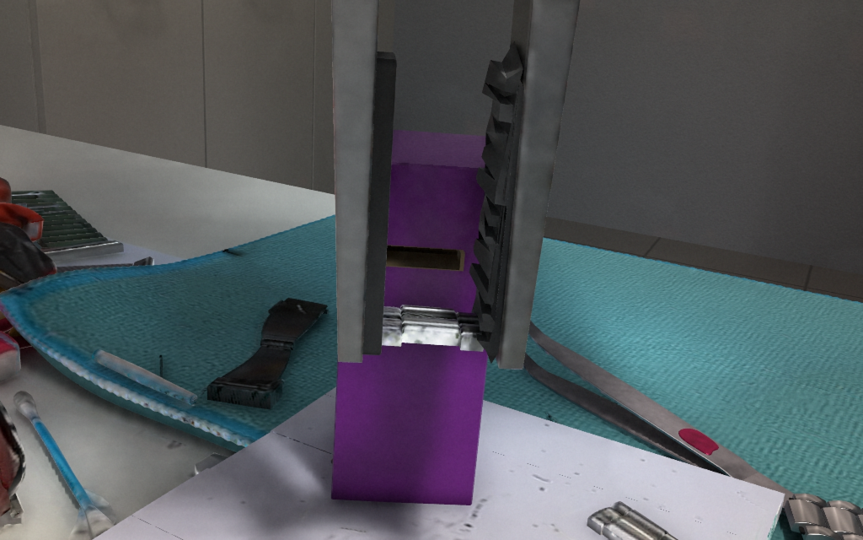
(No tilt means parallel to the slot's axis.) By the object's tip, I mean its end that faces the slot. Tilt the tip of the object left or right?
Right

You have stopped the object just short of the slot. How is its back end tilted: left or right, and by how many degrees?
Right, 1.6°

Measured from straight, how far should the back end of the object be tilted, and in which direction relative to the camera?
5.6°, away from the camera

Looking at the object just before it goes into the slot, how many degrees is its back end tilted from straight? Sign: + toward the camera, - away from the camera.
+5.6°

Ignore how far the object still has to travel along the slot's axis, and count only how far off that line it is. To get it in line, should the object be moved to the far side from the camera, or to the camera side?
To the camera side, 2 mm.

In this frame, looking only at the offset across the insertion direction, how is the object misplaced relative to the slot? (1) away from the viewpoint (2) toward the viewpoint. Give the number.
1

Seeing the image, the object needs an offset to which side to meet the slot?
The left

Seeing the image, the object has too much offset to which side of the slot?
The right
